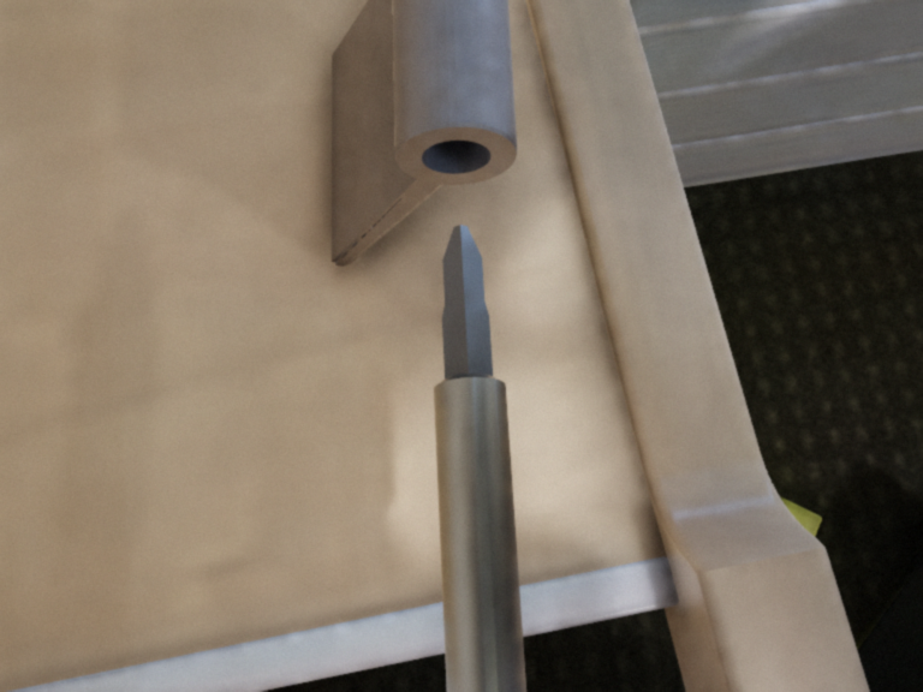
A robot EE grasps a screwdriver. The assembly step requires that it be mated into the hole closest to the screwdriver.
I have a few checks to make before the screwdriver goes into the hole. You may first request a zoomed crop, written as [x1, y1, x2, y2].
[240, 20, 780, 560]
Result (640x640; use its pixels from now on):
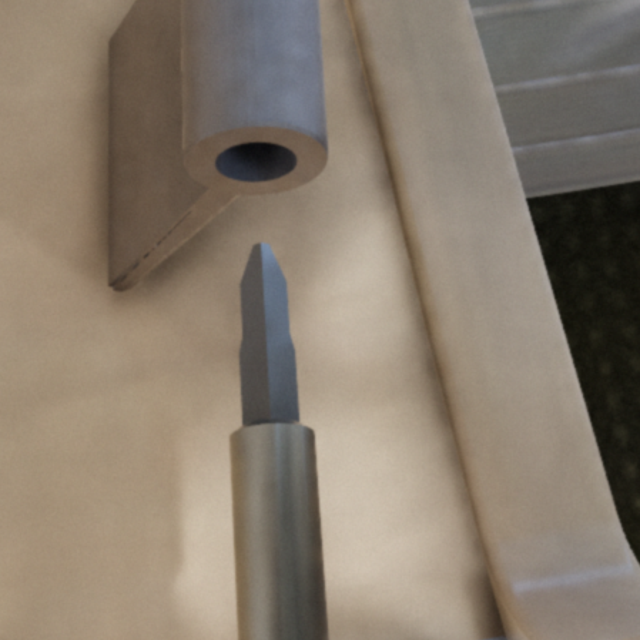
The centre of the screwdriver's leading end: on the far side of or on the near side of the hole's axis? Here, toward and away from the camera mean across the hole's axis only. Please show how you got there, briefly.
Leading end at (261,246), hole at (256,162)
Gap along the axis ≈ 14.4 mm
Pushed straight in, it lands at (256,129)
Its miss has a component of 33.0 px to the near side
Scale that way ≈ 4.23 px/mm
Offset = 33.0 / 4.23 = 7.8 mm
Final answer: Near side
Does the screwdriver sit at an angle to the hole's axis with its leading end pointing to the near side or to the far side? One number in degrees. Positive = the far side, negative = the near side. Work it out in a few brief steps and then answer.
If it were straight, the screwdriver would be seen about 66° from end-on
It's seen about 64° from end-on
Its back end leans 66 - 64 = 2° to the near side, so its leading end points to the far side
Final answer: 2
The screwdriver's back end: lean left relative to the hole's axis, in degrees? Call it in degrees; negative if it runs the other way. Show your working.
Leading end at (261,246)
30 mm back along its center line: (276,514)
If it were straight, that would be at (272,516)
The difference has a component of 4.0 px right
At about 9.82 px/mm, that's 4.0 / 9.82 = 0.4 mm
Its back end leans asin(0.4 / 30) = 1° that way, so its leading end points left
Final answer: -1
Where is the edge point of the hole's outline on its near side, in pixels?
(255,142)
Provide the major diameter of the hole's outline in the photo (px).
82 px
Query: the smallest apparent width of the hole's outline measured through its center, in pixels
39 px
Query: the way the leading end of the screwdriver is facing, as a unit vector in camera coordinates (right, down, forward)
[-0.05, -0.95, 0.32]
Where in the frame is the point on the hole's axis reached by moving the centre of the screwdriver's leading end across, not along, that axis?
(260,274)
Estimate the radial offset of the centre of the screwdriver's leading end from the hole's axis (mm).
7.8 mm
